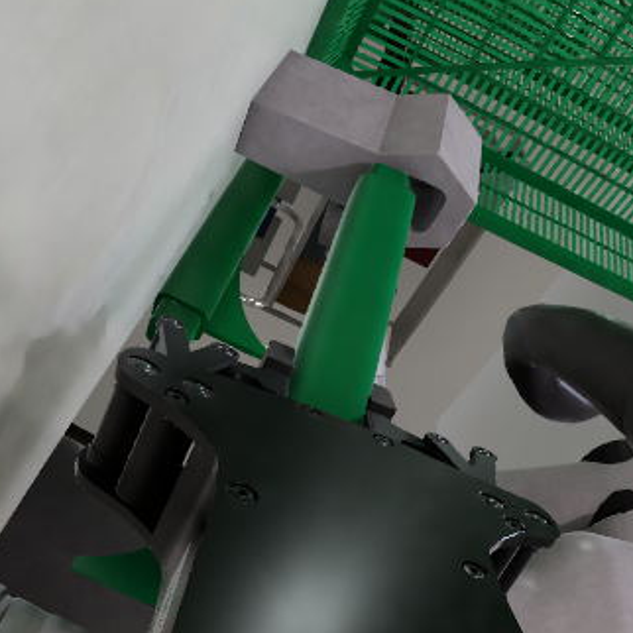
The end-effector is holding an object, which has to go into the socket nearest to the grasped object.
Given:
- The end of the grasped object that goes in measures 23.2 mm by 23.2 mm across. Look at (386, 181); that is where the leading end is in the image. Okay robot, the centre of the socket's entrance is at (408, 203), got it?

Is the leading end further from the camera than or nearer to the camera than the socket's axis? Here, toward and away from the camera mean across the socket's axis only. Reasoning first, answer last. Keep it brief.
Leading end at (386, 181), socket at (408, 203)
Gap along the axis ≈ 2.3 mm
Pushed straight in, it lands at (387, 178)
Its miss has a component of 18.6 px nearer to the camera
Scale that way ≈ 1.95 px/mm
Offset = 18.6 / 1.95 = 9.5 mm
Answer: Nearer

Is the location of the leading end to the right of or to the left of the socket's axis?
Left

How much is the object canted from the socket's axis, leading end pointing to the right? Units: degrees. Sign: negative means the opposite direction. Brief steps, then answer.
Leading end at (386, 181)
50 mm back along its center line: (361, 265)
If it were straight, that would be at (361, 265)
The difference has a component of 1.0 px to the right
At about 2.95 px/mm, that's 1.0 / 2.95 = 0.3 mm
Its rear end leans asin(0.3 / 50) = 0° that way
Answer: 0

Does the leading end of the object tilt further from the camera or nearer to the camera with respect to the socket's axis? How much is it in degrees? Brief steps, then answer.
Leading end at (386, 181)
50 mm back along its center line: (361, 265)
If it were straight, that would be at (361, 265)
The difference has a component of 0.0 px further from the camera
At about 2.1 px/mm, that's 0.0 / 2.1 = 0.0 mm
Its rear end leans asin(0.0 / 50) = 0° that way
Answer: 0°

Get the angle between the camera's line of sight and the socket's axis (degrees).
38°

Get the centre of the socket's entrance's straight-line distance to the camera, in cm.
25.4 cm
